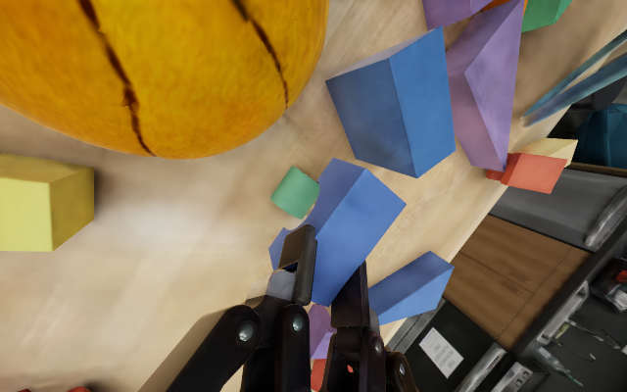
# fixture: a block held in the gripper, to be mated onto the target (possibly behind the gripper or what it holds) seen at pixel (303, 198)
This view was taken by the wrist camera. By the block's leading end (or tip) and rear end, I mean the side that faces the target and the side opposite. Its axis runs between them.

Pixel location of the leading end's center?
(319,216)

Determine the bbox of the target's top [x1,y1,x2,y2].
[286, 179, 320, 218]

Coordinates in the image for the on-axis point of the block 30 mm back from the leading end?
(338,237)

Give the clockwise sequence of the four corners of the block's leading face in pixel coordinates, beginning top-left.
(332,156), (368,185), (308,266), (267,248)

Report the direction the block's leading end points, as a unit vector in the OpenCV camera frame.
[-0.33, -0.31, 0.89]

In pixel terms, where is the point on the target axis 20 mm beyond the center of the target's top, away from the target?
(312,207)

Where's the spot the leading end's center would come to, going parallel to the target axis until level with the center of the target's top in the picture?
(303,198)

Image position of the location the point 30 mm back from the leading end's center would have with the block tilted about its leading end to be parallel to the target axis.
(341,238)

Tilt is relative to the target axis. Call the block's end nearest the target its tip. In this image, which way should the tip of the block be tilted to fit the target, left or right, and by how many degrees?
Left, 3 degrees

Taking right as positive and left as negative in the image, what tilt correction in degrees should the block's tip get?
-3°

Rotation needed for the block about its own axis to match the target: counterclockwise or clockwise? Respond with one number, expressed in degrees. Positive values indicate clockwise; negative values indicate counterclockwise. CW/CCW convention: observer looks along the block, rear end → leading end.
-1

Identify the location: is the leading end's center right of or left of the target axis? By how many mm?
0.0 mm
